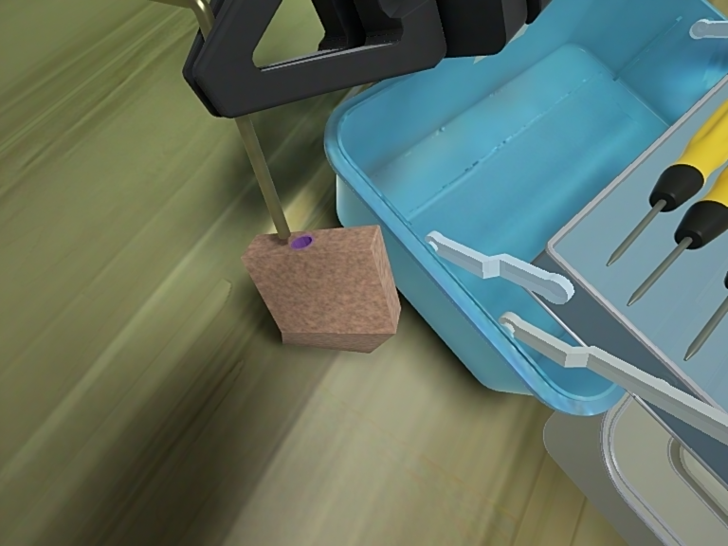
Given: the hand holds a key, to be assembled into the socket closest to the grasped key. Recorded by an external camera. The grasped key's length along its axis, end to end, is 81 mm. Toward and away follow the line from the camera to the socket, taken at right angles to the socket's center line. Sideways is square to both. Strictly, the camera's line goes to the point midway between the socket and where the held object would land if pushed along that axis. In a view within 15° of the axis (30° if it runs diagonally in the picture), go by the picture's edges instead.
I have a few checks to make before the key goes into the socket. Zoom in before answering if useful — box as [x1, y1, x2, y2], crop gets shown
[240, 160, 350, 270]
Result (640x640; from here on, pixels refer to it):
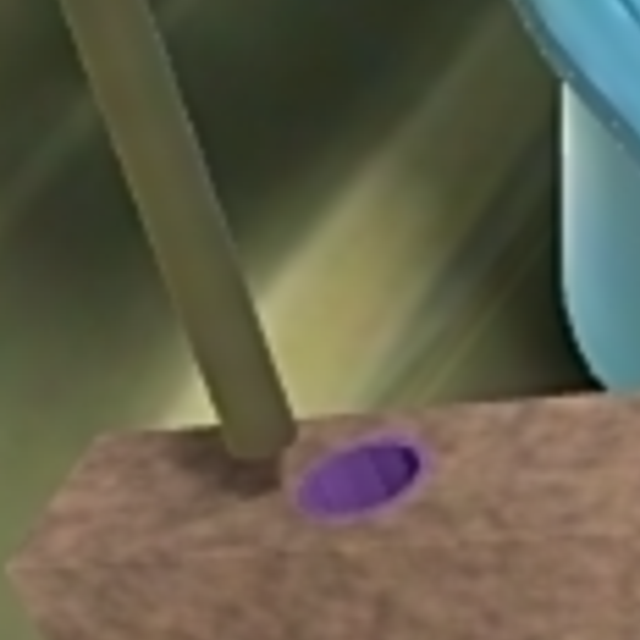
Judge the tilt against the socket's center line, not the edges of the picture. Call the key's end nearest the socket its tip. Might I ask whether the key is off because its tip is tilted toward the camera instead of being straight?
Yes
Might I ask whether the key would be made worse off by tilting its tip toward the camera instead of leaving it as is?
Yes
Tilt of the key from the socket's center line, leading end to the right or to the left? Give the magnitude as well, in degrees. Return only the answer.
3° left
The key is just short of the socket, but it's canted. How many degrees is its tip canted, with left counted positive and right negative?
+3°
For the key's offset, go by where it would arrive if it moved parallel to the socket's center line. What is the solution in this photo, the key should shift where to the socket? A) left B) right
B
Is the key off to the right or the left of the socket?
It's off to the left.
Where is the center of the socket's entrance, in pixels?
(364, 477)
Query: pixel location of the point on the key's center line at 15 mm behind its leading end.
(182, 221)
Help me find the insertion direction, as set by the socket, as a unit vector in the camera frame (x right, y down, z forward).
[0.24, 0.75, 0.61]
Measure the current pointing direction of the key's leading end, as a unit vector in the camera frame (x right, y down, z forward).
[0.20, 0.79, 0.57]
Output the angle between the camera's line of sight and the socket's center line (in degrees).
59
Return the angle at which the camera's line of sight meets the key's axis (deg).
63
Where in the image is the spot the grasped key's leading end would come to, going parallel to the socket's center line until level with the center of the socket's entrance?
(287, 493)
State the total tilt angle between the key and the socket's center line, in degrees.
4
